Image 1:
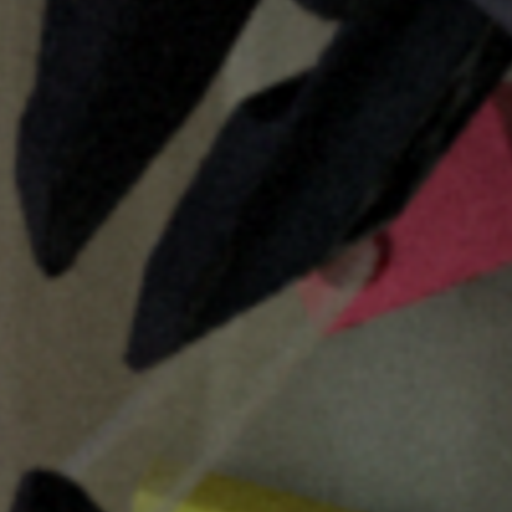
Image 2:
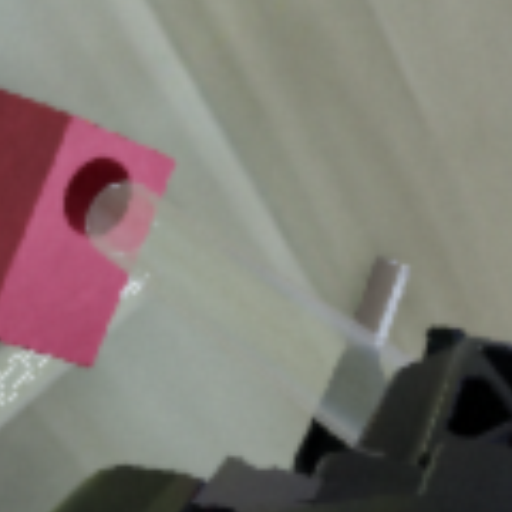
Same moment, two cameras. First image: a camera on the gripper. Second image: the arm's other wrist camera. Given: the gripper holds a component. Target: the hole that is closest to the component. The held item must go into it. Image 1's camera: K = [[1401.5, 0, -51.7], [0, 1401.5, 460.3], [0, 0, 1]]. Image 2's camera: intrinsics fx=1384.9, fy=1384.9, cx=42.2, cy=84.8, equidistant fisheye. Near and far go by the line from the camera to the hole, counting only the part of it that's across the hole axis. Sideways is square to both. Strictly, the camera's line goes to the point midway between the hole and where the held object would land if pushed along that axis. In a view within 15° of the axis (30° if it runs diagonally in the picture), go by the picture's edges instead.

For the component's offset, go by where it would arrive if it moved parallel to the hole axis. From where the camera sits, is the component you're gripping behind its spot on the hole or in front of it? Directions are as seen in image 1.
In front

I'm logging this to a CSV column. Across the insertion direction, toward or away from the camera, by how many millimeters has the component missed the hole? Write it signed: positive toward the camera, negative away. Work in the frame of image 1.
2.1

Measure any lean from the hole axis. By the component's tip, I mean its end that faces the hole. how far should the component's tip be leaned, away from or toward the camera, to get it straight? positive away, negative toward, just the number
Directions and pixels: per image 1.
-6.9°

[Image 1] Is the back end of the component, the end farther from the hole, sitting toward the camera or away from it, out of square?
Toward the camera

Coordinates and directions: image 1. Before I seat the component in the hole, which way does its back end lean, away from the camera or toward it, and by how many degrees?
Toward the camera, by 6.9 degrees.

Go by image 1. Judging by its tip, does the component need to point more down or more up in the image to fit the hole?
down
